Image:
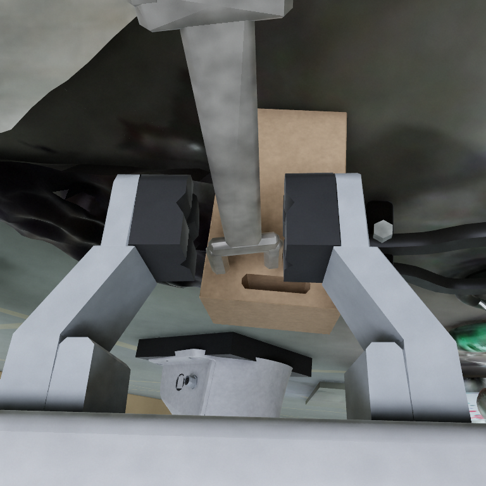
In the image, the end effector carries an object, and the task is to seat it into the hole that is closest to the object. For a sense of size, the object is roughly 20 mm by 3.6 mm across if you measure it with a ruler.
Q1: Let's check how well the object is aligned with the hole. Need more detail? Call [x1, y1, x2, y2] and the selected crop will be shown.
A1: [150, 180, 360, 390]
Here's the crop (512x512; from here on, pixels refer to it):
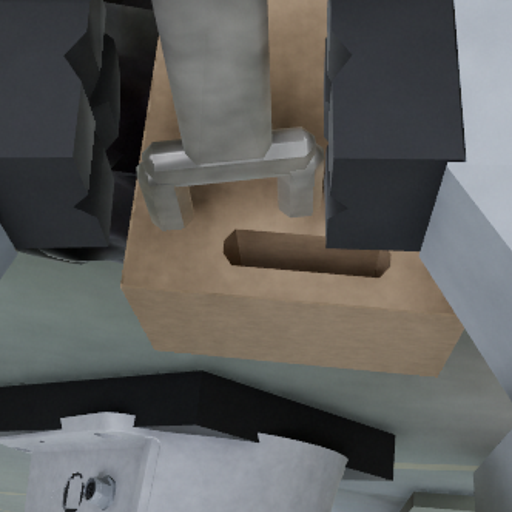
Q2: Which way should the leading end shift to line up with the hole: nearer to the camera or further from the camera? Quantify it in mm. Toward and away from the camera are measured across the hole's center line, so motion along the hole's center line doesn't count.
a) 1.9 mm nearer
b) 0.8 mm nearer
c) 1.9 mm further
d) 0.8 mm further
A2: a
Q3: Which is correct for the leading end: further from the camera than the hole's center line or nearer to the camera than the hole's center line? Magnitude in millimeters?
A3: further, 1.9 mm
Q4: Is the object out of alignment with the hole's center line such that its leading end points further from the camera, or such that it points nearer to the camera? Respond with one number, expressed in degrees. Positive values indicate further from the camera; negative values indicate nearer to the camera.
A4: -1
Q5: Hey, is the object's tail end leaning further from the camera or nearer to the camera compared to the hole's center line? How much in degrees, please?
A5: further, 1 deg
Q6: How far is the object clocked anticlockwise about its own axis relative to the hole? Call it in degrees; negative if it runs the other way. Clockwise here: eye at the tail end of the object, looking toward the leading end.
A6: 11
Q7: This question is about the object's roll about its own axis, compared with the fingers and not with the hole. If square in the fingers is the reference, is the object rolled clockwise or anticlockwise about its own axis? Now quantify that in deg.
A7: anticlockwise, 7 deg
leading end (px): (236, 212)
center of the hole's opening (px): (306, 253)
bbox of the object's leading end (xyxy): [152, 192, 320, 233]
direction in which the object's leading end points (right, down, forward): [0.05, 0.41, 0.91]
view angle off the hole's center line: 18 deg
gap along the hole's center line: 11.3 mm
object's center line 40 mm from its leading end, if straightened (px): (209, 47)
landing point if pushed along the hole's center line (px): (241, 243)
